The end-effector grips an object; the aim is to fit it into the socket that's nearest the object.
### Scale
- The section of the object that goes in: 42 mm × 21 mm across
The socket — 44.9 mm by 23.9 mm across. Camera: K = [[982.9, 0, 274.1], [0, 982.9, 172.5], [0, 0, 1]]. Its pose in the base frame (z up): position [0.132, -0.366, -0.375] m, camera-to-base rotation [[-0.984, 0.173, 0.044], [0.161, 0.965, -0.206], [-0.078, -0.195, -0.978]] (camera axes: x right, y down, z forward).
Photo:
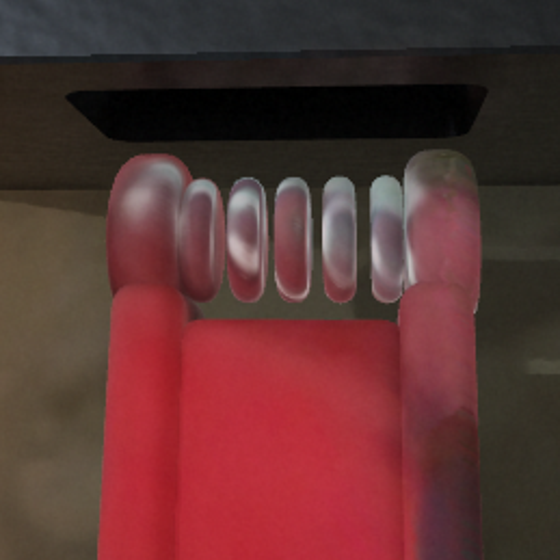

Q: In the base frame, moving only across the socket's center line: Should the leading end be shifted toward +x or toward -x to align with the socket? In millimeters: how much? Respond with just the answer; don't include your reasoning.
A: +x, 1 mm

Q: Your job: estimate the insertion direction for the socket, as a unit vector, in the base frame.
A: [-0.17, -0.99, 0.00]

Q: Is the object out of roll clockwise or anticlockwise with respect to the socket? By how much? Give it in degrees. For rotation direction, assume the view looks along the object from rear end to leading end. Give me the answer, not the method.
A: anticlockwise, 1°

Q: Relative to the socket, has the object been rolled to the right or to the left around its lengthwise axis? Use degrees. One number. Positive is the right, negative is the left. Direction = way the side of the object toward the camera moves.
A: -1

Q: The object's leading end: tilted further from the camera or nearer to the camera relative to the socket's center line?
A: further

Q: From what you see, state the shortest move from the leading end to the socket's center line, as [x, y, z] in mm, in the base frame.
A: [1.4, -0.2, 8.3]

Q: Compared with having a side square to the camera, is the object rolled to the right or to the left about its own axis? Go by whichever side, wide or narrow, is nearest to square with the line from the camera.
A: left

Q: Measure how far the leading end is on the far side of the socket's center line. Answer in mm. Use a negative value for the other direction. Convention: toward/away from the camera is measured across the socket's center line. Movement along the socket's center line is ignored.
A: +8

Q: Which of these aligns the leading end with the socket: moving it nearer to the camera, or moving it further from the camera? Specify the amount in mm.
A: nearer, 8 mm
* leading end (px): (296, 155)
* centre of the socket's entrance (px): (279, 116)
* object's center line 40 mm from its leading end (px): (293, 499)
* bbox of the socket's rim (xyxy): [57, 83, 492, 142]
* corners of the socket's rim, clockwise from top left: (57, 90), (492, 83), (466, 137), (112, 142)
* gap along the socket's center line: 3 mm
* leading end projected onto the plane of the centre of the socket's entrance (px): (296, 133)
